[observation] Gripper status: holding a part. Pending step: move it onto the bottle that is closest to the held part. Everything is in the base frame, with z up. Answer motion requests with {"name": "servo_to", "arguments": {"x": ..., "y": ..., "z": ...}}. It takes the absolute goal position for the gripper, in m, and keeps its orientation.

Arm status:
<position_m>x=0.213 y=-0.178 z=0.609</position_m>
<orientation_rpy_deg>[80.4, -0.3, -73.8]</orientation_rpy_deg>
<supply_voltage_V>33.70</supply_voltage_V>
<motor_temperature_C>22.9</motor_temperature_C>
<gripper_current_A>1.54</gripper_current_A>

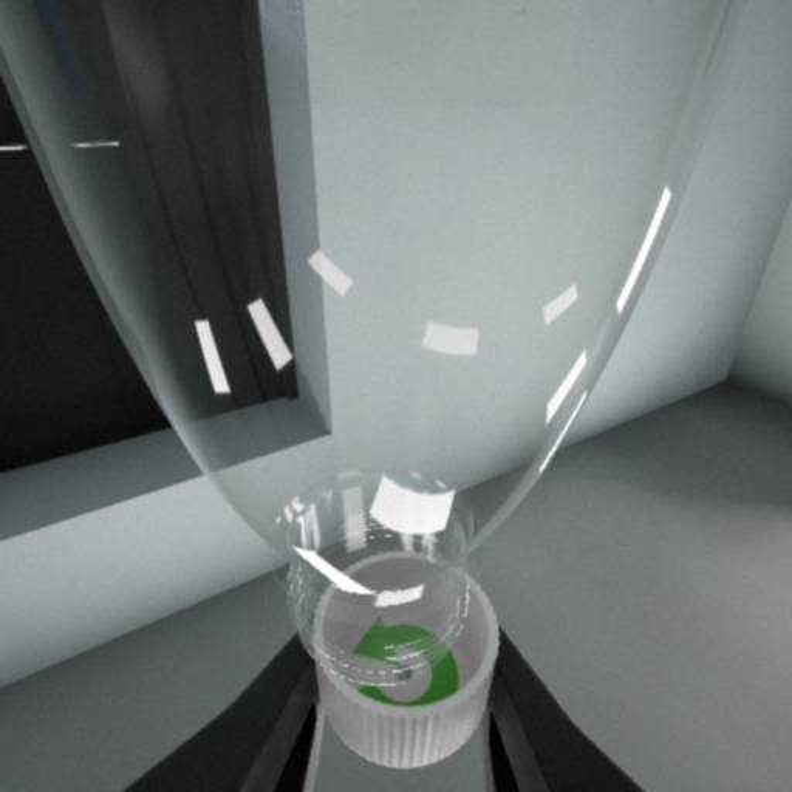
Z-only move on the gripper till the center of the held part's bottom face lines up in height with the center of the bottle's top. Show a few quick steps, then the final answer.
Now at x=0.213 y=-0.178 z=0.609
Move by x=0.000 y=0.000 z=-0.002
x: 0.213 + 0.000 = 0.213
y: -0.178 + 0.000 = -0.178
z: 0.609 - 0.002 = 0.607
So: {"name": "servo_to", "arguments": {"x": 0.213, "y": -0.178, "z": 0.607}}
